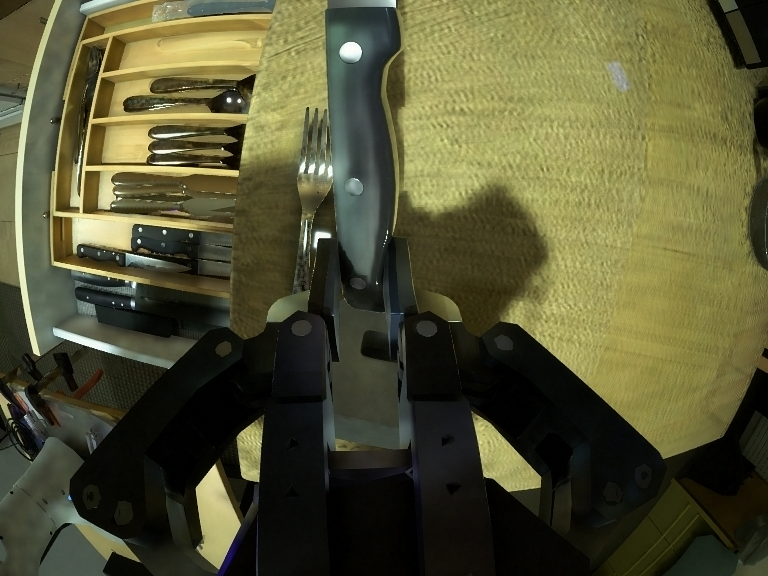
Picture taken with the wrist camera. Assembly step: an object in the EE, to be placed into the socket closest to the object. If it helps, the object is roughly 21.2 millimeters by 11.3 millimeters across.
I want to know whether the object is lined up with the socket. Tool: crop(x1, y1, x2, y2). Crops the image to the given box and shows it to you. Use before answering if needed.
crop(190, 130, 540, 480)
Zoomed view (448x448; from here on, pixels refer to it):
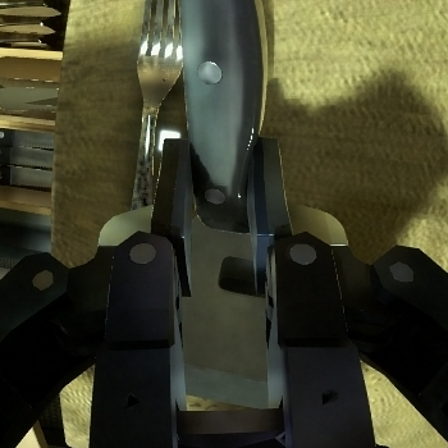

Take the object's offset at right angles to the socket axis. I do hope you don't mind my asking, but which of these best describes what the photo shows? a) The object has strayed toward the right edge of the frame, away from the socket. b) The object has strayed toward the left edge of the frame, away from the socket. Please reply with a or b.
b

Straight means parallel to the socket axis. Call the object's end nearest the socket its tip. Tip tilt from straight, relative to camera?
4° toward the camera.

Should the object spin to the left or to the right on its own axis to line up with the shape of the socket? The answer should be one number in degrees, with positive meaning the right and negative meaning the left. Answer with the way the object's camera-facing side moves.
2
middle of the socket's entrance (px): (252,278)
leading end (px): (231,222)
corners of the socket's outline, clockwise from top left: (223,254), (287,267), (283,302), (216,288)
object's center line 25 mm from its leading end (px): (230,162)
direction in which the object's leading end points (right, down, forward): [-0.01, 0.71, 0.70]
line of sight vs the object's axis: 43°
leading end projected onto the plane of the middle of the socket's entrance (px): (222,272)
